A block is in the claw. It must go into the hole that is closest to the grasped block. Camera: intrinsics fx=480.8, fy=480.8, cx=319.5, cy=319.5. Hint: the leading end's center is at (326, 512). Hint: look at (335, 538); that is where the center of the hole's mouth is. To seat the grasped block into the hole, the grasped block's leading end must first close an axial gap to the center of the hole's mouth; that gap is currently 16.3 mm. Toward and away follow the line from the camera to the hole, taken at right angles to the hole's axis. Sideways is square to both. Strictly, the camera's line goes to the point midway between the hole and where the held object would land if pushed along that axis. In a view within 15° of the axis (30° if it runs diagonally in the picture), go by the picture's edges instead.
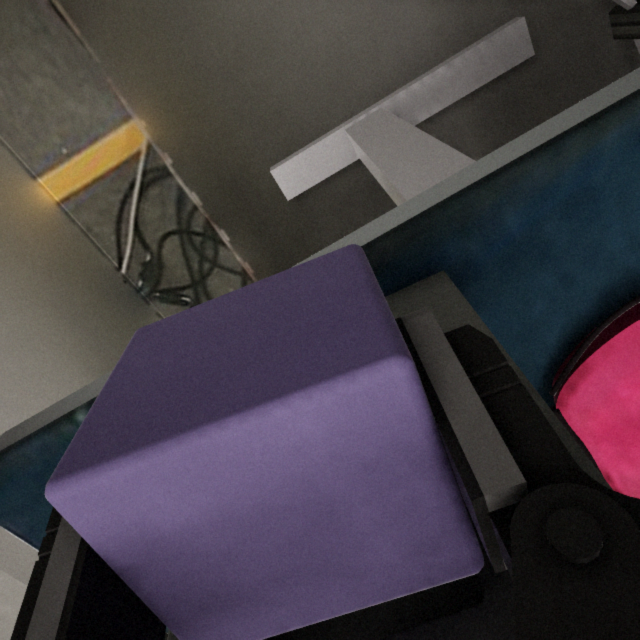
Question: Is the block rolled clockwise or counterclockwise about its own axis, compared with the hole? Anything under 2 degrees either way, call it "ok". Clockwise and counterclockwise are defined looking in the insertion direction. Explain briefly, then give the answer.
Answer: Across its leading end, its midline runs from (213, 550) to (447, 472)
Matched to the hole, that would run from (213, 550) to (447, 471)
So it's rolled about 0°
Answer: ok
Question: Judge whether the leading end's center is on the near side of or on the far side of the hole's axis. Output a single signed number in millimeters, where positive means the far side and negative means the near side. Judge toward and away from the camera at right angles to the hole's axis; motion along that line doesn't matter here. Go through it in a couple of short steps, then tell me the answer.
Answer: Leading end at (326, 512), hole at (335, 538)
Gap along the axis ≈ 16.3 mm
Pushed straight in, it lands at (357, 552)
Its miss has a component of 25.3 px to the near side
Scale that way ≈ 3.59 px/mm
Offset = 25.3 / 3.59 = 7.0 mm
Answer: -7.0
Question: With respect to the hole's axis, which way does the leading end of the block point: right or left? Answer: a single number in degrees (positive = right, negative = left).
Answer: -5
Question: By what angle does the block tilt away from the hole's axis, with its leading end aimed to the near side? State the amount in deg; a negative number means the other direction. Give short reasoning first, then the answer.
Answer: Leading end at (326, 512)
30 mm back along its center line: (268, 408)
If it were straight, that would be at (257, 418)
The difference has a component of 2.0 px to the far side
At about 3.1 px/mm, that's 2.0 / 3.1 = 0.6 mm
Its back end leans asin(0.6 / 30) = 1° that way, so its leading end points to the near side
Answer: 1
